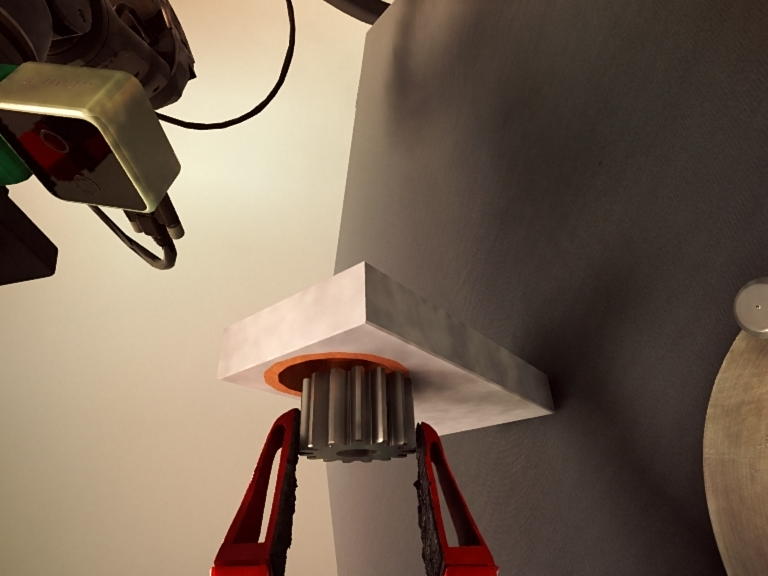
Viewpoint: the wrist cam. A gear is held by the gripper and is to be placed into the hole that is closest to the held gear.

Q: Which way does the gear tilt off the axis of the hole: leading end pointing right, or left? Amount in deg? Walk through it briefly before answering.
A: Leading end at [357, 384]
20 mm back along its center line: [357, 438]
If it were straight, that would be at [358, 438]
The difference has a component of 0.5 px left
At about 2.76 px/mm, that's 0.5 / 2.76 = 0.2 mm
Its rear end leans asin(0.2 / 20) = 1° that way, so its leading end points right
Answer: 1 degree right

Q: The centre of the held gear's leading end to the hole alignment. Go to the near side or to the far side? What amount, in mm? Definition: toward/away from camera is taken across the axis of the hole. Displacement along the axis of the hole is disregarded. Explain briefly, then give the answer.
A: Leading end at [357, 384], hole at [337, 379]
Gap along the axis ≈ 0.2 mm
Pushed straight in, it lands at [357, 383]
Its miss has a component of 4.9 px to the far side
Scale that way ≈ 0.84 px/mm
Offset = 4.9 / 0.84 = 5.8 mm
Answer: 5.8 mm to the near side

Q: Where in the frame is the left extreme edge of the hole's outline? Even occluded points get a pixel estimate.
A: [277, 380]

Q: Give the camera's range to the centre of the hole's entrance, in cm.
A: 17.4 cm
